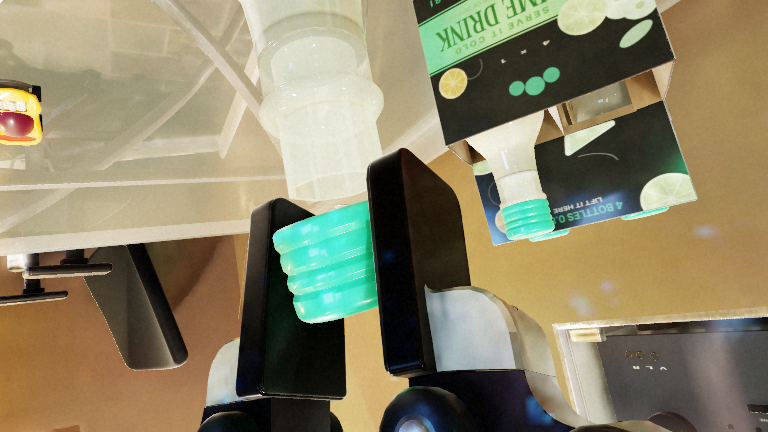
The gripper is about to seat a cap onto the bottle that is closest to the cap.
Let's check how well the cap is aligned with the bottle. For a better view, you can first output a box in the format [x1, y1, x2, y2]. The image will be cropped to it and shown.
[240, 140, 440, 340]
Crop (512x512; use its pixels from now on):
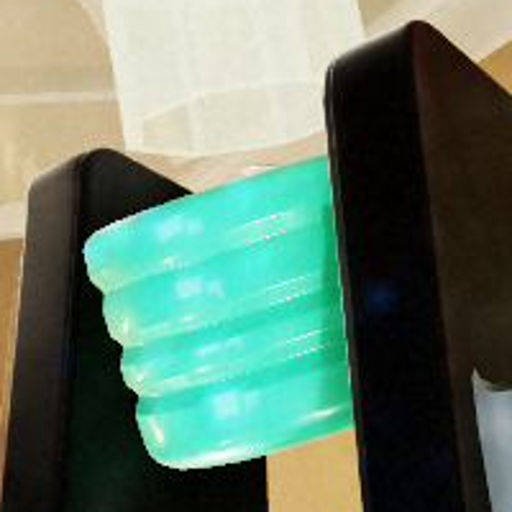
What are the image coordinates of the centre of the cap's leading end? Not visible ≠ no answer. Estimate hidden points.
[248, 187]
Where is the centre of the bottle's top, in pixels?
[247, 119]
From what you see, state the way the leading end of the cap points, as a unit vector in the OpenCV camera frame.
[-0.31, -0.95, 0.02]
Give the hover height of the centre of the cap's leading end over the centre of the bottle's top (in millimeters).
5.8
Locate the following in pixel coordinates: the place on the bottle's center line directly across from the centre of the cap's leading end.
[260, 191]
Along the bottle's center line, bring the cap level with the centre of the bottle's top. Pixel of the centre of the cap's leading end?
[235, 113]
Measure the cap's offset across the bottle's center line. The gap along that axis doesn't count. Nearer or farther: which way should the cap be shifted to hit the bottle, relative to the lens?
Farther
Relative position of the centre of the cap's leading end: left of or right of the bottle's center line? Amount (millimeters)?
0.8 mm left
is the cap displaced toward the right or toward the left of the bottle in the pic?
toward the left
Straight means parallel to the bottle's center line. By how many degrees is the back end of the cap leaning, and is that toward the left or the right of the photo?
7°, toward the right.
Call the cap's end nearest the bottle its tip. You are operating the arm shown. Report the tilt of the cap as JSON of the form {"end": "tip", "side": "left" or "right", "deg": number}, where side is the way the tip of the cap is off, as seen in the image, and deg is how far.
{"end": "tip", "side": "left", "deg": 7}
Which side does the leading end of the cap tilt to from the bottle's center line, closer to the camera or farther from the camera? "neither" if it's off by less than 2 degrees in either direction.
closer
